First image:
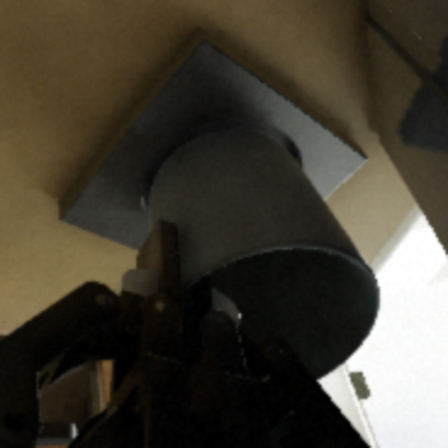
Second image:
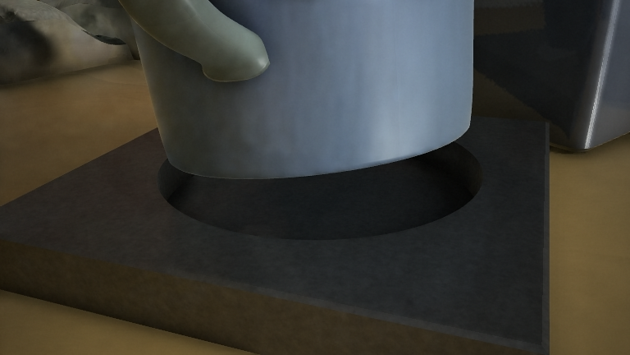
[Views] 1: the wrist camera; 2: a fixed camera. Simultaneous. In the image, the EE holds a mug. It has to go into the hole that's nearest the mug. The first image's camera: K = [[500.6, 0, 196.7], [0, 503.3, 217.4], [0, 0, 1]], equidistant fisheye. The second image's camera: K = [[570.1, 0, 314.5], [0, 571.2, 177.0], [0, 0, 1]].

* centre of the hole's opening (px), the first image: (224, 188)
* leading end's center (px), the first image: (227, 198)
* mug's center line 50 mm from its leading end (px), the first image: (248, 265)
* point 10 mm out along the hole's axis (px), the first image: (229, 201)
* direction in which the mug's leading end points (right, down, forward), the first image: [-0.14, -0.59, 0.79]
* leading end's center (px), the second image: (317, 136)
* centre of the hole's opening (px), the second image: (319, 162)
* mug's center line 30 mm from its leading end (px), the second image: (303, 19)
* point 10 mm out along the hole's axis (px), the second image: (318, 127)
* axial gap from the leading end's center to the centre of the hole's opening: 8 mm
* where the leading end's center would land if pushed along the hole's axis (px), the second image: (318, 163)
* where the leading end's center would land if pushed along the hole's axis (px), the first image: (223, 188)
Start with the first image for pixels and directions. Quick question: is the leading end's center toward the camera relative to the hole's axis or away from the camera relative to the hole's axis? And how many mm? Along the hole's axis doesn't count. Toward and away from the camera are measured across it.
0 mm
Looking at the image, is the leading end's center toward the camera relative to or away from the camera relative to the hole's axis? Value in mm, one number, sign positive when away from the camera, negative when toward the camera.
0
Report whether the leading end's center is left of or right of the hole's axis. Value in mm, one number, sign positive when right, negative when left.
-1
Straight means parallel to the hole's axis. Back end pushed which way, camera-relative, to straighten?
Away from the camera.
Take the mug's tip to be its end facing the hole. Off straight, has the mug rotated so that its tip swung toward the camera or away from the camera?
Away from the camera
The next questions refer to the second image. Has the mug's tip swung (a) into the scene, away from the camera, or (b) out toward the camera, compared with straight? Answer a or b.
b
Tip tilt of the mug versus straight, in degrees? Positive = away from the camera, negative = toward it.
-7°
